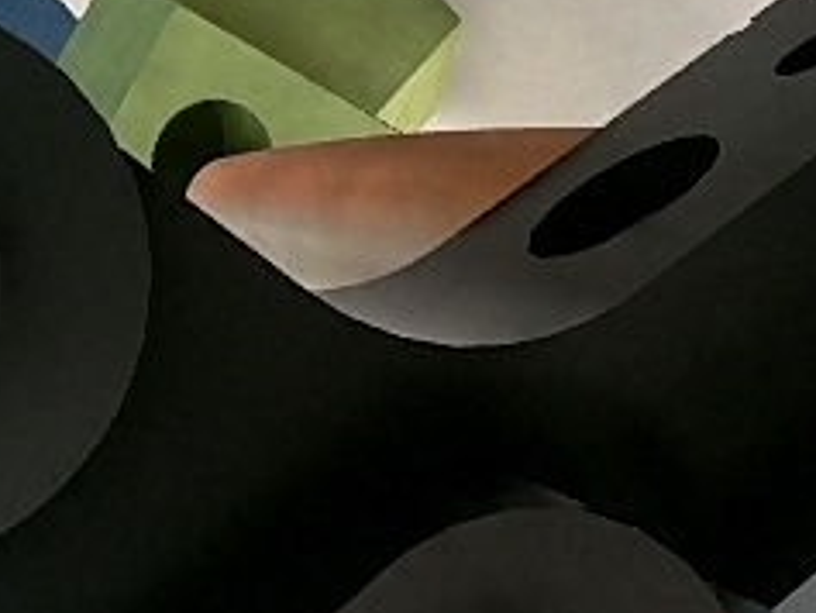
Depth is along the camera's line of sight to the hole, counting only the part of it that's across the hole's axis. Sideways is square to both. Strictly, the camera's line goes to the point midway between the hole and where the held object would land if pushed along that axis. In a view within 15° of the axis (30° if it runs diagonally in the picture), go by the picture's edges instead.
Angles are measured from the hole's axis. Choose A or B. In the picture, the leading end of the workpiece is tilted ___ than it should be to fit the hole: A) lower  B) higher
A

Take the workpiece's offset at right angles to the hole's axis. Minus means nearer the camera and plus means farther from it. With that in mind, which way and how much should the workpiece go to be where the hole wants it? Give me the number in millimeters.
+0.8 mm

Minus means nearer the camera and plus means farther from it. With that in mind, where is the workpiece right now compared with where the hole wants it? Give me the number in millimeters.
-0.8 mm

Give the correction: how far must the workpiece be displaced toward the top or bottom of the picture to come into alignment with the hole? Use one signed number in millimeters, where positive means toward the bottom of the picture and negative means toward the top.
-3.2 mm

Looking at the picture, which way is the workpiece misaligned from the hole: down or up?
Down

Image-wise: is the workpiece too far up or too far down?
Too far down
